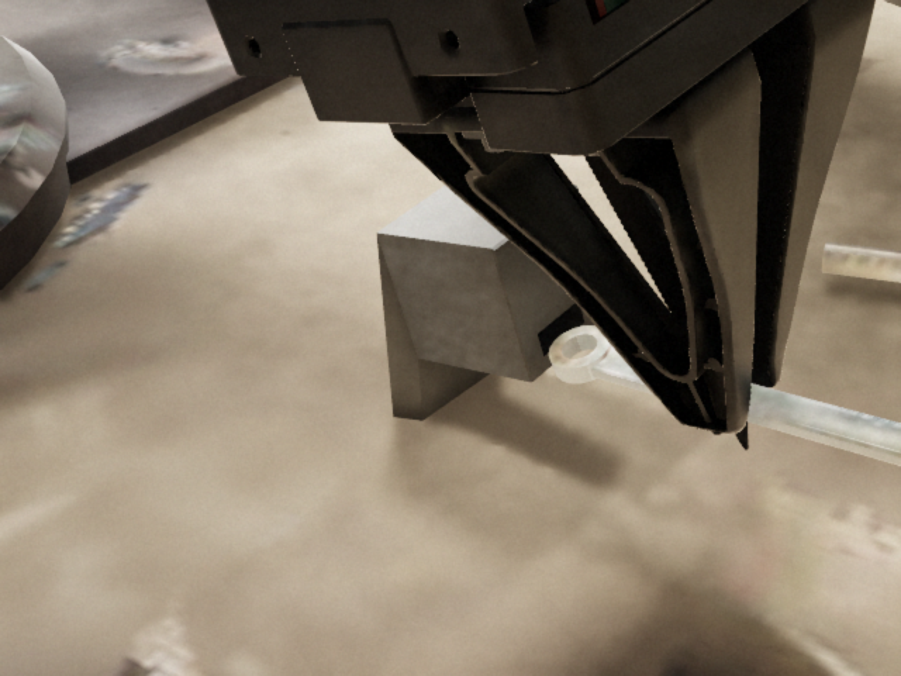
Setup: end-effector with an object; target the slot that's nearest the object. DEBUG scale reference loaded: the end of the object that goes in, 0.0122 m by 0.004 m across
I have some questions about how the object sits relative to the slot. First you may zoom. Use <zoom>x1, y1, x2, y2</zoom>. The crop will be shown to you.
<zoom>450, 250, 630, 430</zoom>
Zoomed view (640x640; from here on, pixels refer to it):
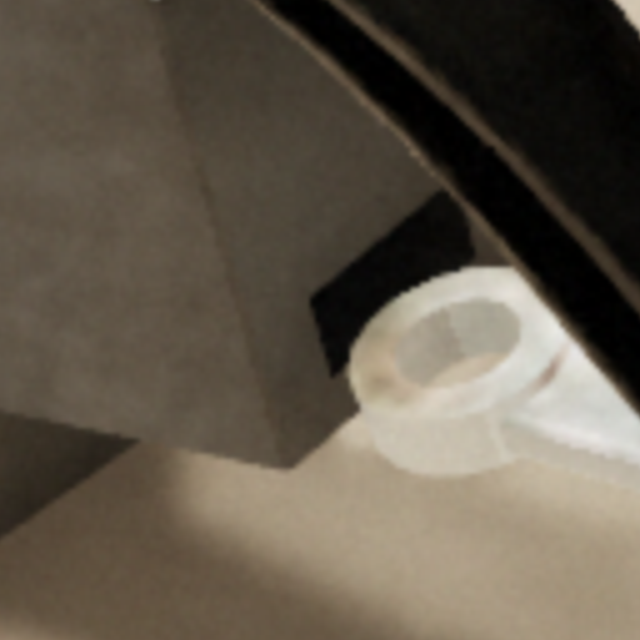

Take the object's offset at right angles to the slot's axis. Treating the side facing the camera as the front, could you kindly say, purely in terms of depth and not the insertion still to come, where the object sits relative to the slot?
In front of it

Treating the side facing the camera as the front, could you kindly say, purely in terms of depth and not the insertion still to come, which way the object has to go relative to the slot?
Toward the back

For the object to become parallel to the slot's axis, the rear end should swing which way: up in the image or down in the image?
up

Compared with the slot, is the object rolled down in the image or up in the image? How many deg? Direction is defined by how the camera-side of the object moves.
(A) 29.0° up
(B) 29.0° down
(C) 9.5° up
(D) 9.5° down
D

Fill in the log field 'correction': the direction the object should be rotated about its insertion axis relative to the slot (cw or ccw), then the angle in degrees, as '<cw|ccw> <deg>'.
cw 9.5
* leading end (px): (382, 346)
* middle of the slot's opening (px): (394, 276)
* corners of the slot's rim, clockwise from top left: (308, 298), (455, 176), (476, 256), (331, 378)
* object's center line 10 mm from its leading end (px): (522, 385)
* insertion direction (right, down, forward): [-0.71, -0.14, 0.69]
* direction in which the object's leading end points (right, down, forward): [-0.71, -0.20, 0.68]

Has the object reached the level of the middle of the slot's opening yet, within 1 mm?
no
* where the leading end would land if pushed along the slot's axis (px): (331, 337)
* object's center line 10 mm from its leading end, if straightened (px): (523, 373)
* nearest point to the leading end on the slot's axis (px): (444, 285)
